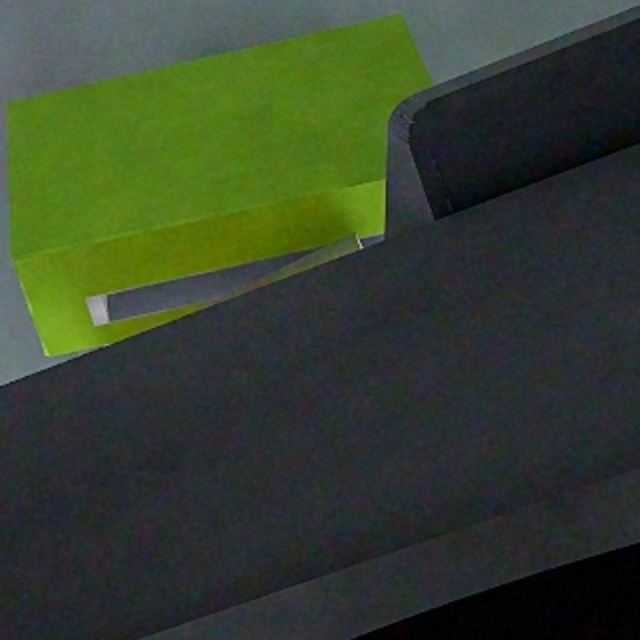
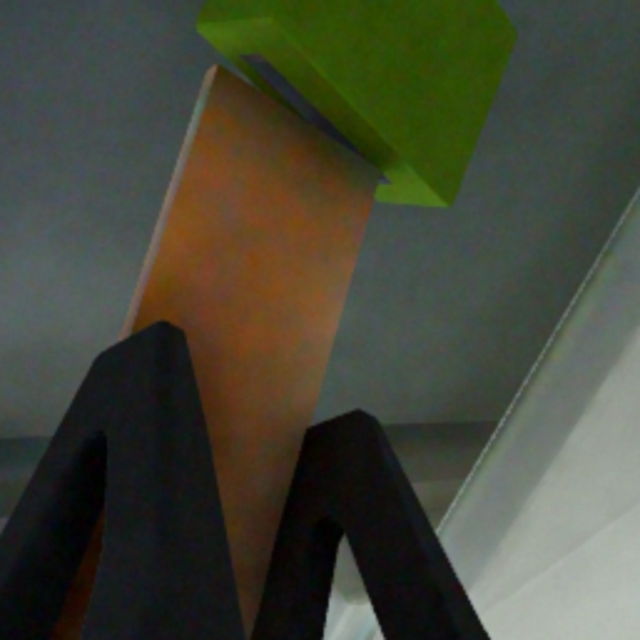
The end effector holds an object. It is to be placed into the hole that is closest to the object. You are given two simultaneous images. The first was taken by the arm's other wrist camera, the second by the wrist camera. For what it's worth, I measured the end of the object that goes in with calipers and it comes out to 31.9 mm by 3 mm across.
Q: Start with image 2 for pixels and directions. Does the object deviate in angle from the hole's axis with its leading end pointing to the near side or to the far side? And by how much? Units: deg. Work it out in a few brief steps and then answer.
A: Leading end at (298, 121)
30 mm back along its center line: (242, 304)
If it were straight, that would be at (223, 303)
The difference has a component of 4.0 px to the near side
At about 1.37 px/mm, that's 4.0 / 1.37 = 2.9 mm
Its rear end leans asin(2.9 / 30) = 6° that way, so its leading end points to the far side
=> 6° to the far side

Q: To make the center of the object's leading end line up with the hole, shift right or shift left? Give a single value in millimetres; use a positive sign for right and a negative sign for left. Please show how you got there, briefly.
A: Leading end at (298, 121), hole at (322, 125)
Gap along the axis ≈ 0.8 mm
Pushed straight in, it lands at (300, 116)
Its miss has a component of 23.3 px left
Scale that way ≈ 6.68 px/mm
Offset = 23.3 / 6.68 = 3.5 mm
=> +3.5

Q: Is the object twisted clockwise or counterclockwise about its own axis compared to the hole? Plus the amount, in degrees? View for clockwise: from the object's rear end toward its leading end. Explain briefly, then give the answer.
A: Across its leading end, its midline runs from (212, 66) to (375, 170)
Matched to the hole, that would run from (233, 58) to (354, 174)
So it's rolled about 16° counterclockwise
=> 16° counterclockwise

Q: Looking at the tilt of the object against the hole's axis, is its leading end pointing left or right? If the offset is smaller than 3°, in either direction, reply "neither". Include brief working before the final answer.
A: Leading end at (298, 121)
30 mm back along its center line: (242, 304)
If it were straight, that would be at (223, 303)
The difference has a component of 18.8 px right
At about 6.97 px/mm, that's 18.8 / 6.97 = 2.7 mm
Its rear end leans asin(2.7 / 30) = 5° that way, so its leading end points left
=> left
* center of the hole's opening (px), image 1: (247, 277)
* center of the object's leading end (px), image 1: (231, 304)
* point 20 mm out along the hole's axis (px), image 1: (274, 397)
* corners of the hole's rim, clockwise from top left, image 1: (101, 296), (389, 232), (392, 259), (108, 321)
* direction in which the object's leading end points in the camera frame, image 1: [-0.09, -0.60, 0.79]
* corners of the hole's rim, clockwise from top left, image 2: (247, 62), (267, 61), (387, 179), (368, 178)
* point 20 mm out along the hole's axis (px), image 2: (273, 245)
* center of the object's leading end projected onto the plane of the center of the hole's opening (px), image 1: (230, 299)
